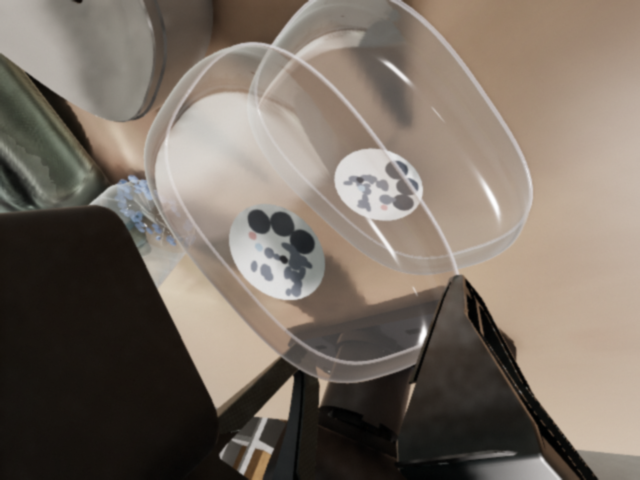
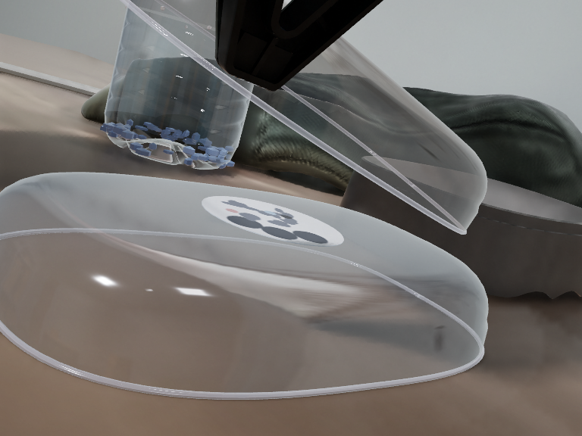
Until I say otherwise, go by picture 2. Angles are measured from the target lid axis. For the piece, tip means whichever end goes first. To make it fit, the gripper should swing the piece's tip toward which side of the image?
Right

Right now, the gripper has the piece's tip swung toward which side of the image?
Left

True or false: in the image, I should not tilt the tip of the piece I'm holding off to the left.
True

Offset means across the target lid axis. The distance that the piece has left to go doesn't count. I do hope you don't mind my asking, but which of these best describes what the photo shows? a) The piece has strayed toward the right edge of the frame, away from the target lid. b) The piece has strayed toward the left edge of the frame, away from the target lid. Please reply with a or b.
b

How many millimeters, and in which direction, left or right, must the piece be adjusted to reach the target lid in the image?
2.9 mm, right

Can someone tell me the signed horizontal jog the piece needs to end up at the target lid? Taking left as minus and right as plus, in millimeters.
+2.9 mm

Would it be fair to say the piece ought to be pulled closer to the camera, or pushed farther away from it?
pulled
